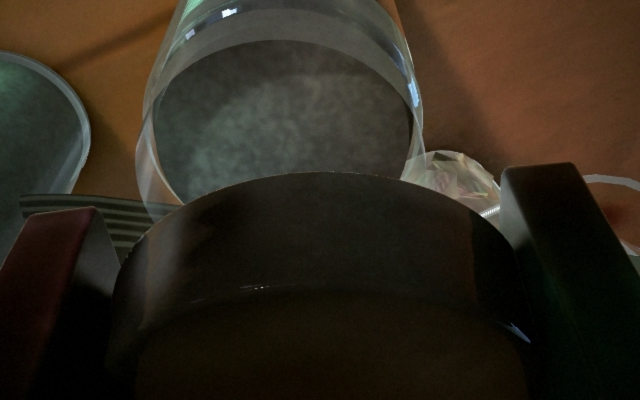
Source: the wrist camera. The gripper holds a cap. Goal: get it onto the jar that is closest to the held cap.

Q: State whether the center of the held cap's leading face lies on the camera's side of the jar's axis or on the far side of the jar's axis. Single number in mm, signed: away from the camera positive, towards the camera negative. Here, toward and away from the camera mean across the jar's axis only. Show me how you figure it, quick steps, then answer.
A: Leading end at (321, 318), jar at (282, 146)
Gap along the axis ≈ 33.4 mm
Pushed straight on, it lands at (316, 161)
Its miss has a component of 15.7 px away from the camera
Scale that way ≈ 5.92 px/mm
Offset = 15.7 / 5.92 = 2.7 mm
Answer: 2.7
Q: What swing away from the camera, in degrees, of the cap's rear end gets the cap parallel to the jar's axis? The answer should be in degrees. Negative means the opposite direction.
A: -11
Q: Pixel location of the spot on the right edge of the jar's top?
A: (409, 146)
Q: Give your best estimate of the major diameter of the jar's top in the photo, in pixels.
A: 255
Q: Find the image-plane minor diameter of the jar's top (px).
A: 221
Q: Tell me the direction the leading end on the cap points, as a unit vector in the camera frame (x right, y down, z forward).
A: [-0.02, -0.70, 0.71]
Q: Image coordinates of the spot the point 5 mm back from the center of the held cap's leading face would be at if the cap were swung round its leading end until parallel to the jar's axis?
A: (322, 352)
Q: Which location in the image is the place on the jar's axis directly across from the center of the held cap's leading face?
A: (276, 300)
